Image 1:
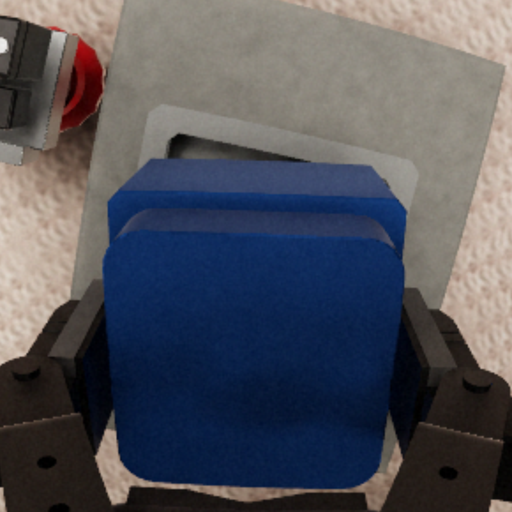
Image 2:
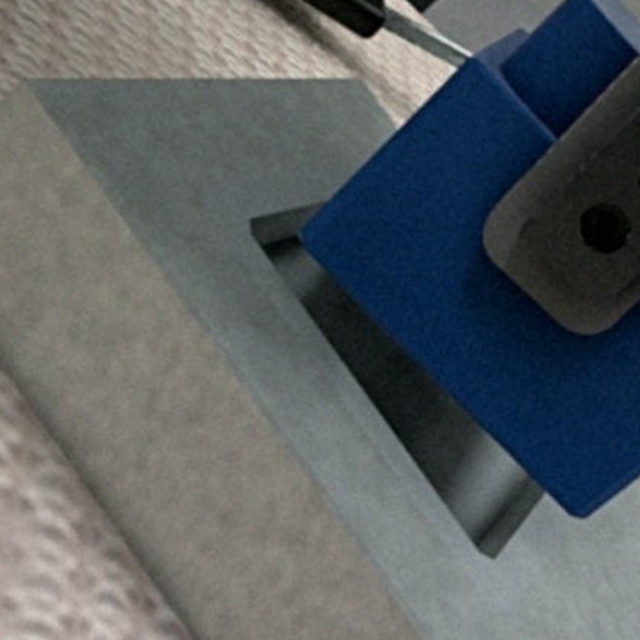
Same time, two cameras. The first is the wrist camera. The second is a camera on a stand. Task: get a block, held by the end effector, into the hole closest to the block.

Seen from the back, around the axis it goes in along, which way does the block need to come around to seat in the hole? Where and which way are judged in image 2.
Clockwise
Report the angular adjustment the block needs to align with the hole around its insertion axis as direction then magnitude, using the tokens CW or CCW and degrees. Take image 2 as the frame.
CW 11.0
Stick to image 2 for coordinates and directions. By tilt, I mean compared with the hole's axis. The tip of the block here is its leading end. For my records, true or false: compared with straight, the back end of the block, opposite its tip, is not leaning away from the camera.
False
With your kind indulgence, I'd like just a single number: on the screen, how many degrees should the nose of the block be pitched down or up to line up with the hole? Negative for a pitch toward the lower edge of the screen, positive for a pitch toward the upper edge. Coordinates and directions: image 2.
+5.2°
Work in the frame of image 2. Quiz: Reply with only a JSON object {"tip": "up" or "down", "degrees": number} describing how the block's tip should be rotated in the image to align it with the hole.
{"tip": "up", "degrees": 5.2}
